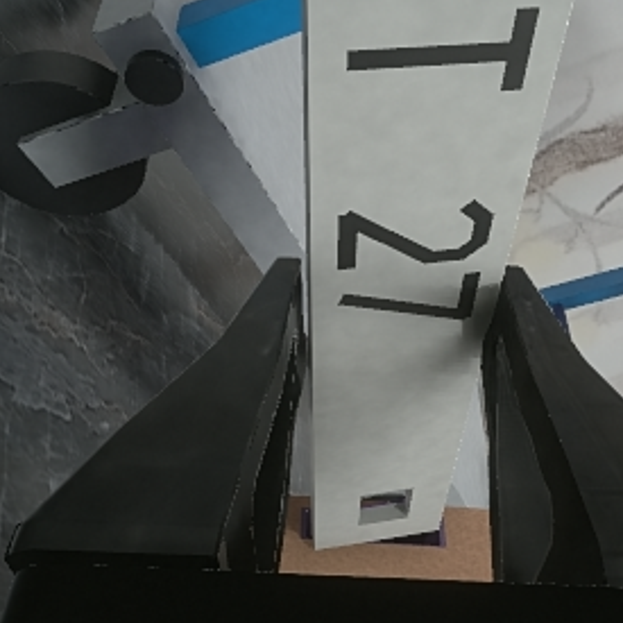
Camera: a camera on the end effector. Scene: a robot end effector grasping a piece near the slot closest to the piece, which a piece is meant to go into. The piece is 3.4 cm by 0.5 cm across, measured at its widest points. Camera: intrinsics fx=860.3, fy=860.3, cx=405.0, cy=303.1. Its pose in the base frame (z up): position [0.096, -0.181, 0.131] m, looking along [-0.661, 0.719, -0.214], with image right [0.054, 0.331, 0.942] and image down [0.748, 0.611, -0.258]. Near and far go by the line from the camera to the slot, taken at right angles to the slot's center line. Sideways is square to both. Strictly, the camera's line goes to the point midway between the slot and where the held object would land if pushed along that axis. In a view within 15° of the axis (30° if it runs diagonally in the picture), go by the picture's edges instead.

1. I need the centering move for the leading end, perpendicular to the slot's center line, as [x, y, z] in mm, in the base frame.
[-3.0, 0.3, 0.4]
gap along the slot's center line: 3.5 mm
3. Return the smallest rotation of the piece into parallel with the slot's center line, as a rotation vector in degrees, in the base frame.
[-10, -2, -3]
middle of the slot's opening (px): (374, 527)
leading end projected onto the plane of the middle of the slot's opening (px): (372, 537)
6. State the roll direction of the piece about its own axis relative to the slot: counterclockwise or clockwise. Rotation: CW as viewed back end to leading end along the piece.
counterclockwise
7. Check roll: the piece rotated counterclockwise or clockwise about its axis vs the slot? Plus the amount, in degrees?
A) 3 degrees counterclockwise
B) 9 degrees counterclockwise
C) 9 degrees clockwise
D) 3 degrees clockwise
B
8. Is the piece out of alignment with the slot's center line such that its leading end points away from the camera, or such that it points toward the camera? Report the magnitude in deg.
away, 7 degrees
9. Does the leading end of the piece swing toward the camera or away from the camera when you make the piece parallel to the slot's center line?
toward
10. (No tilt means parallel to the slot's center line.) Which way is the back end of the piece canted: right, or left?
It's canted left.
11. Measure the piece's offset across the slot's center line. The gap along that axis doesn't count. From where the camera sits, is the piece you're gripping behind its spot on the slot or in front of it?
In front
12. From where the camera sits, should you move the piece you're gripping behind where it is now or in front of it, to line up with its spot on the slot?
Behind
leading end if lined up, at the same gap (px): (377, 521)
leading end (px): (375, 531)
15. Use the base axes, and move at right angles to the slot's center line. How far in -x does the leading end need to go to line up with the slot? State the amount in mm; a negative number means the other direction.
3.0
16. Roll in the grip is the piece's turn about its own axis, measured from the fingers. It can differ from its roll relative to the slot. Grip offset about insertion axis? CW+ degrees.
-12°
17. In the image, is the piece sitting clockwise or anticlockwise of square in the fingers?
anticlockwise
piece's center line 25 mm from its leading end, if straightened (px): (397, 485)
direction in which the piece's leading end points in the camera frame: [-0.08, 0.62, 0.78]
